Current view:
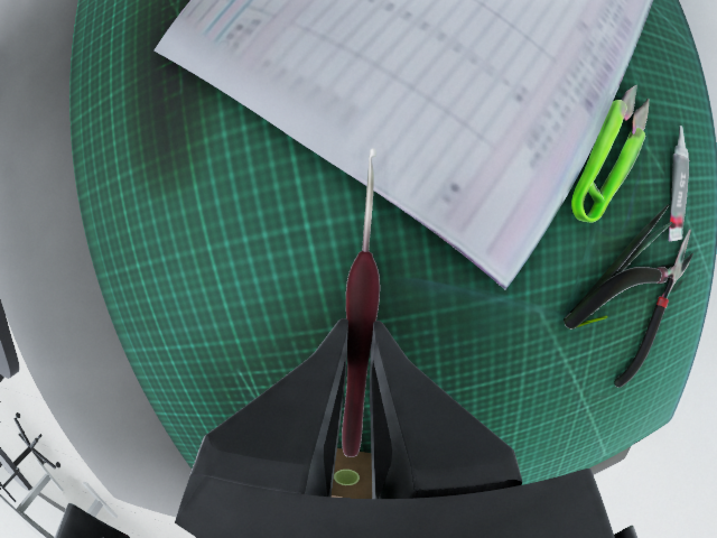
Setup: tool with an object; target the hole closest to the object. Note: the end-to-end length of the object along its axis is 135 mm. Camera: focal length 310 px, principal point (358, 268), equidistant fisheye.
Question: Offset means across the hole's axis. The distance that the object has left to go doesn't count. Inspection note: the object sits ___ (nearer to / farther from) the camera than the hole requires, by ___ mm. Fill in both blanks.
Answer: Nearer to, 7 mm
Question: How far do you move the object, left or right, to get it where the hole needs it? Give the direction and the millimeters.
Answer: 2 mm left
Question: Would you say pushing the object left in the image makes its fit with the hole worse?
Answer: No
